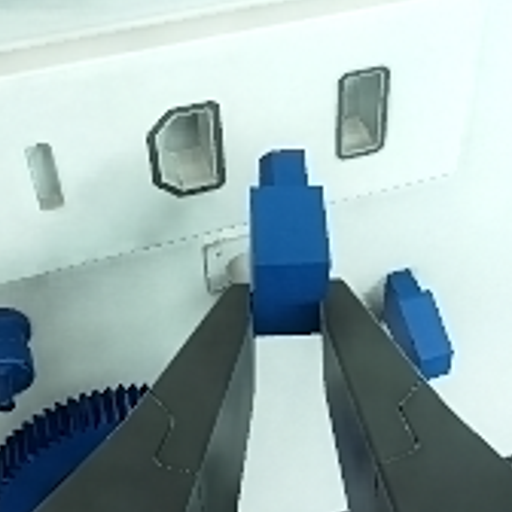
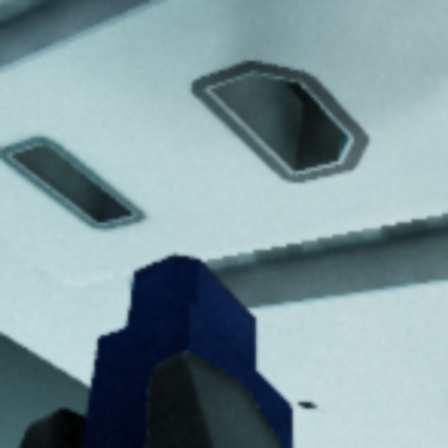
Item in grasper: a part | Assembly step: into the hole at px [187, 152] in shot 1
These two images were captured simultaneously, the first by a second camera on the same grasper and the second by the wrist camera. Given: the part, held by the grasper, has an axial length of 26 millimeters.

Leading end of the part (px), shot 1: (280, 180)
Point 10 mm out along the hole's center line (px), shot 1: (199, 185)
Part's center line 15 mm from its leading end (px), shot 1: (285, 246)
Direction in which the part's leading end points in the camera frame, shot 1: [-0.10, -0.74, 0.66]
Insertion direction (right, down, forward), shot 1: [-0.34, -0.63, 0.70]
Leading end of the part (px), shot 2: (200, 299)
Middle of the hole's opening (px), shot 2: (287, 123)
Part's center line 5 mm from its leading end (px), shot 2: (198, 333)
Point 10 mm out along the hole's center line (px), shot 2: (278, 192)
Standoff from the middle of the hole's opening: 19.0 mm
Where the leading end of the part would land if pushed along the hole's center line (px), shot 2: (224, 170)
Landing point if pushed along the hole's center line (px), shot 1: (250, 118)
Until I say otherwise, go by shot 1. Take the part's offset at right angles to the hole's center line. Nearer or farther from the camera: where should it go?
farther
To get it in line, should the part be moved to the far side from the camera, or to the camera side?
To the far side from the camera, 1.9 mm.
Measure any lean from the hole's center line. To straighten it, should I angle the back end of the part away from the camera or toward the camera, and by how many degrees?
Toward the camera, 3 degrees
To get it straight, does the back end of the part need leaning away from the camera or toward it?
Toward the camera
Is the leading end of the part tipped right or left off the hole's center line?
Right
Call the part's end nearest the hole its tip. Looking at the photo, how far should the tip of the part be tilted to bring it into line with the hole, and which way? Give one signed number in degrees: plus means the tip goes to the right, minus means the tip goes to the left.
-15°
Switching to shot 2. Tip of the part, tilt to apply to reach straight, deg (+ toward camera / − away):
14°
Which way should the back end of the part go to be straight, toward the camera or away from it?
Away from the camera, by 14°.
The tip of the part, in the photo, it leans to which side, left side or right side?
left
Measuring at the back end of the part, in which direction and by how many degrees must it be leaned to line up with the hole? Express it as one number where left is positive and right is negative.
+7°
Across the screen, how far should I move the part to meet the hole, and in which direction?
6.8 mm to the right
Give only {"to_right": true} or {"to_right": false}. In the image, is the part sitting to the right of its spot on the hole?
{"to_right": false}
